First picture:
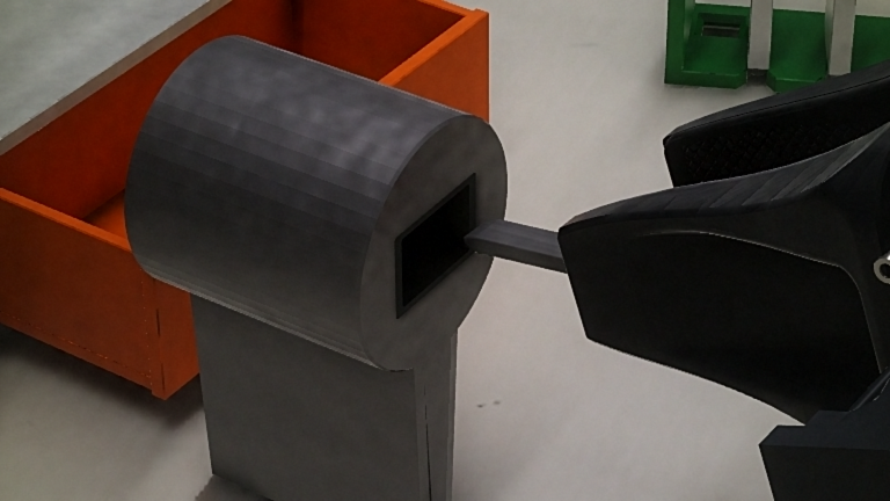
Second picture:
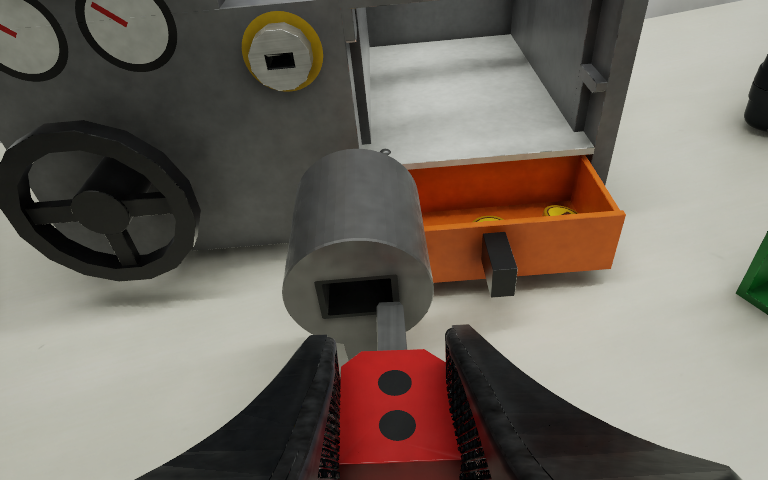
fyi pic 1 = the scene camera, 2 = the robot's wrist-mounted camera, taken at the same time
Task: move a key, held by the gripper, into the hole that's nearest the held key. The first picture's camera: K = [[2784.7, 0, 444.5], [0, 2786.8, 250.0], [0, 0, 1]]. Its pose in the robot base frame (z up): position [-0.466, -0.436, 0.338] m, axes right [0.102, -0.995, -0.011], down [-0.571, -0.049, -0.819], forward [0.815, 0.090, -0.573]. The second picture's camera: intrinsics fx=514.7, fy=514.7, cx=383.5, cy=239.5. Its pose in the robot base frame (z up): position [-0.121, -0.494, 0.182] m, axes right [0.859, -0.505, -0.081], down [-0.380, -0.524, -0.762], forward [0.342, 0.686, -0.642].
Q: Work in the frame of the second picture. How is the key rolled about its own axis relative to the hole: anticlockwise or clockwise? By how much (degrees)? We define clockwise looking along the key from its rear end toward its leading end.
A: 3° clockwise
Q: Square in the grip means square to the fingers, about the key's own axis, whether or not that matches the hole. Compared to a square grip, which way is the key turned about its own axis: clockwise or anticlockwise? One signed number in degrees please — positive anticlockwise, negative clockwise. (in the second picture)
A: -2
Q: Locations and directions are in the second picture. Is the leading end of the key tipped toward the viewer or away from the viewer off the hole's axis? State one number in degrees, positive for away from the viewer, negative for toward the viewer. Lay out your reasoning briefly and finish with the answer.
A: If it were straight, the key would be seen about 47° from end-on
It's seen about 39° from end-on
Its rear end leans 47 - 39 = 8° toward the viewer, so its leading end points away from the viewer
Answer: +8
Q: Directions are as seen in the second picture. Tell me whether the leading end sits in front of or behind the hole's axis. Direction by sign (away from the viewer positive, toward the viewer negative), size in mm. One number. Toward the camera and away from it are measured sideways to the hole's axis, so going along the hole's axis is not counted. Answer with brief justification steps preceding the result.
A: The second picture: leading end at (389, 303), hole at (358, 297)
The first picture: leading end at (473, 232), hole at (436, 245)
Let g be the gap along the axis, d the offset away from the second picture's camera, and s the offset to the right in the second picture
s ≈ 9.3 mm
In the second picture it looks 1.9 mm out along the axis: 0.72 g + 0.69 d - 0.03 s = 1.9
In the first picture it looks -4.3 mm across the axis (down is positive): 0.8 d - 0.59 s = -4.3
Solving: g = 1.6 mm, d = 1.5 mm
Answer: +1.5
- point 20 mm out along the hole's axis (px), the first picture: (536, 282)
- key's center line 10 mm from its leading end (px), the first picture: (521, 243)
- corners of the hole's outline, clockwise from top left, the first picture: (401, 240), (469, 183), (469, 250), (402, 308)
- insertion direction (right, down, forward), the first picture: [-0.83, -0.31, 0.46]
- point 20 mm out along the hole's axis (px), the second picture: (359, 350)
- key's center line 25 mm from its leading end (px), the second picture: (393, 363)
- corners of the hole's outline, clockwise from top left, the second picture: (321, 284), (390, 278), (393, 310), (328, 315)
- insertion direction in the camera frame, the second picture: [-0.04, -0.64, 0.77]
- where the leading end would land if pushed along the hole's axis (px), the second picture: (389, 299)
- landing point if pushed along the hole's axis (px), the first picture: (465, 229)
